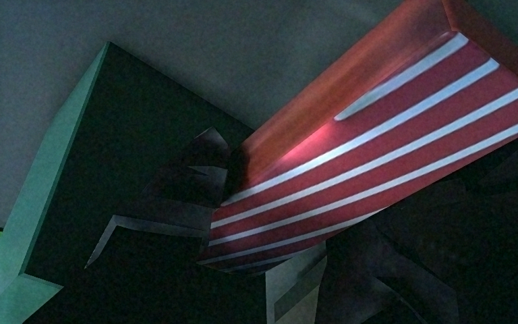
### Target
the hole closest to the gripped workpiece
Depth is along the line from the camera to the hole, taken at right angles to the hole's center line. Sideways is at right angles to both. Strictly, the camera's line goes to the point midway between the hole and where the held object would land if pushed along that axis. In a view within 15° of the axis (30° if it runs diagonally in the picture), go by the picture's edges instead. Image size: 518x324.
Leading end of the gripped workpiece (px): (209, 245)
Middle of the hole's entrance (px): (196, 242)
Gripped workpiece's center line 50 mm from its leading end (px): (361, 141)
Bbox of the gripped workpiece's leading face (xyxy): [158, 208, 252, 281]
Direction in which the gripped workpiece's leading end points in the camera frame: [-0.59, 0.47, 0.66]
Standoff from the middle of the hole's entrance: 2.8 mm
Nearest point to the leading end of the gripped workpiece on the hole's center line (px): (203, 236)
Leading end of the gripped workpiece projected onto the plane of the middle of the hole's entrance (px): (202, 250)

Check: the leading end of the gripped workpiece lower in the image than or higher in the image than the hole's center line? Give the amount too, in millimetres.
Lower, 2.5 mm

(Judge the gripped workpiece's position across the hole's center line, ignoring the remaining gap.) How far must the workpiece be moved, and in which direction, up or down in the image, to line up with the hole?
2.5 mm up

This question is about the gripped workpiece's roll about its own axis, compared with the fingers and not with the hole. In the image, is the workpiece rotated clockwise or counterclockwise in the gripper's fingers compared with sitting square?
counterclockwise

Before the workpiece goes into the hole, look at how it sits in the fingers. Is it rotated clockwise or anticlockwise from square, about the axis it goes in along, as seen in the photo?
It's rotated anticlockwise from square.

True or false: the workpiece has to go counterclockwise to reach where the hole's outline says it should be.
False.

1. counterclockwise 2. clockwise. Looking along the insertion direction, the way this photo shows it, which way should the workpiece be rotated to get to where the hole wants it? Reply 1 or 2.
2

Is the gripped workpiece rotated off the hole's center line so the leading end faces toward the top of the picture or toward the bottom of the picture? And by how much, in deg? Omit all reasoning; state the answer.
Up, 1.8 deg

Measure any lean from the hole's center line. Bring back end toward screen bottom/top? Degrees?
Toward screen top, 1.8°

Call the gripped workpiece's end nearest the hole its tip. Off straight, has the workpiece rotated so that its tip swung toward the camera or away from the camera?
Away from the camera

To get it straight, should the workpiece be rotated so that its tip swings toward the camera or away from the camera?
Toward the camera
